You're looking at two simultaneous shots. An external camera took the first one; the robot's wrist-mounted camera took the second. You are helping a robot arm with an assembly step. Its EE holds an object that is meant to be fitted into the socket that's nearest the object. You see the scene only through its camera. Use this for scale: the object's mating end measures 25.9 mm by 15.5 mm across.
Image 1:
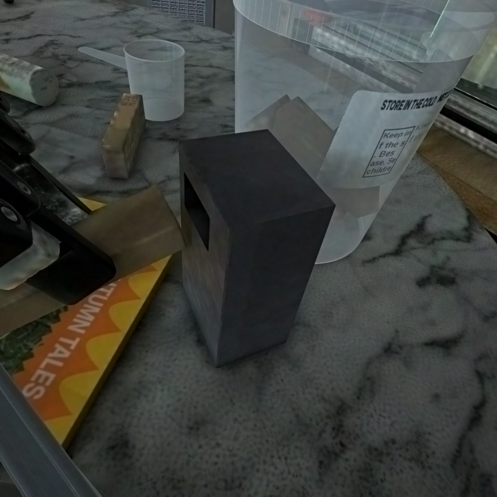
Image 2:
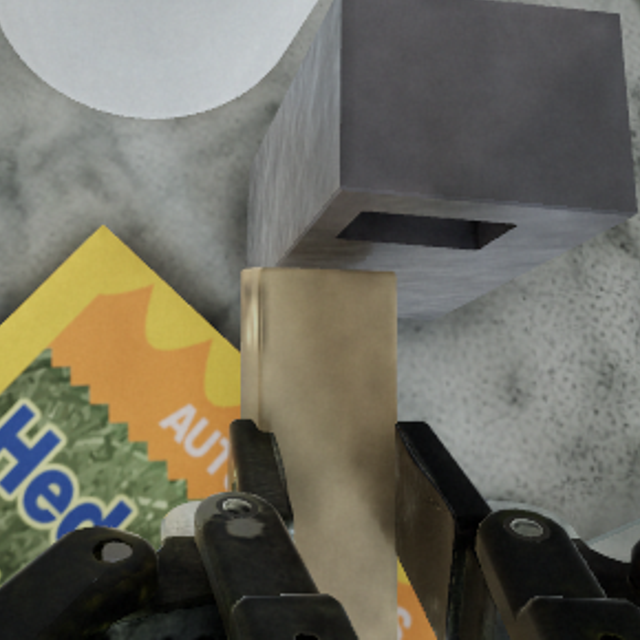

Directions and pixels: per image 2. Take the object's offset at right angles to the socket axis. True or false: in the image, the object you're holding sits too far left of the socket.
True
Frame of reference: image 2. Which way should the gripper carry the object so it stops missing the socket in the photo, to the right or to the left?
It should carry it to the right.
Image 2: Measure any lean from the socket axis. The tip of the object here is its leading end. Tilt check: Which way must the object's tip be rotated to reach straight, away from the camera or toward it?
The tip must be rotated 14° away from the camera.
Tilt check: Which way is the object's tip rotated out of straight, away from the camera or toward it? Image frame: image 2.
The tip is rotated 14° toward the camera.
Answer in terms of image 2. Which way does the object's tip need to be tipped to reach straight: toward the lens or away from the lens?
Away from the lens, by 14°.
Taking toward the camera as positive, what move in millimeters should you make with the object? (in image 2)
8.4 mm
